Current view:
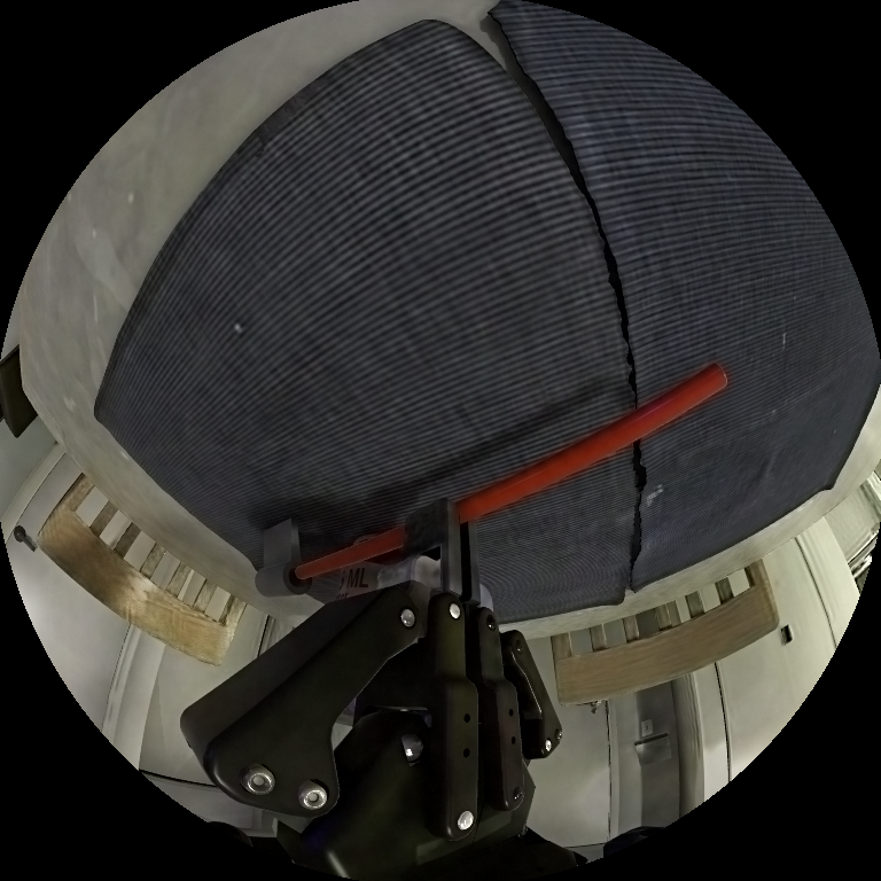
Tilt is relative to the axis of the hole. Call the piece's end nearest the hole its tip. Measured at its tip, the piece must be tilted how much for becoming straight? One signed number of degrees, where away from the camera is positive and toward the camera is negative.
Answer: -3°
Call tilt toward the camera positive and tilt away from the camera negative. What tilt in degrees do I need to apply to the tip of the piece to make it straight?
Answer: +3°
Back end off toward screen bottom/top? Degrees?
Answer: Toward screen top, 3°
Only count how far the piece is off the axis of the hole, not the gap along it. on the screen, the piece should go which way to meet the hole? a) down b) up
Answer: a
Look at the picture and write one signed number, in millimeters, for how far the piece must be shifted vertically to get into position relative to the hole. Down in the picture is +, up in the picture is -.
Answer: +2.3 mm
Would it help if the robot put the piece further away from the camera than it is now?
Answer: Yes
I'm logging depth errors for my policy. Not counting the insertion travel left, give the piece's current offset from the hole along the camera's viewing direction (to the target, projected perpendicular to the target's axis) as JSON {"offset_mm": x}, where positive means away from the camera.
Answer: {"offset_mm": -1.8}
